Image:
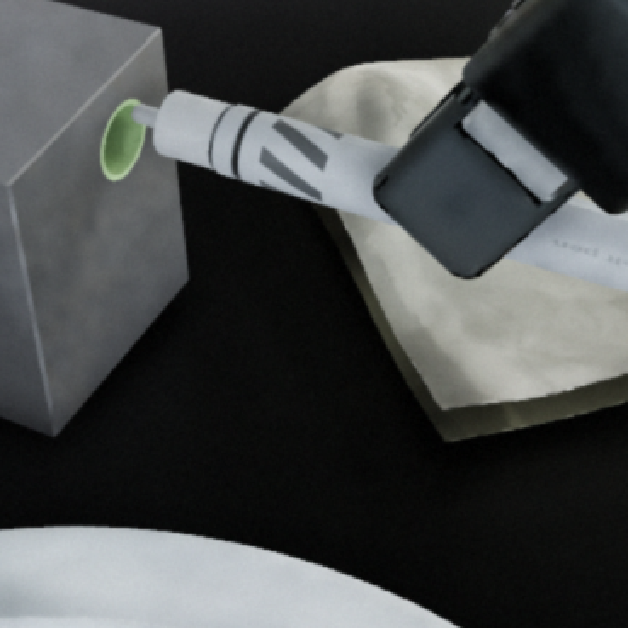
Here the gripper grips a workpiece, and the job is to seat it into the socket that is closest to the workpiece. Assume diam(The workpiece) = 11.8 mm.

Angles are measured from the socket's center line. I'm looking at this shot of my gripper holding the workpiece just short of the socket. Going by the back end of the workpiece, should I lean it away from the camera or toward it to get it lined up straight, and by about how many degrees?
Toward the camera, 2°

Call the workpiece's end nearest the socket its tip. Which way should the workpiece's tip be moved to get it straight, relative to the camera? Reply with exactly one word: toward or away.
away

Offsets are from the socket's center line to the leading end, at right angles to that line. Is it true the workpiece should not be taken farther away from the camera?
No

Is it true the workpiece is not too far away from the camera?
Yes

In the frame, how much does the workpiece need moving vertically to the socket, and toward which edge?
5.0 mm, toward the bottom edge
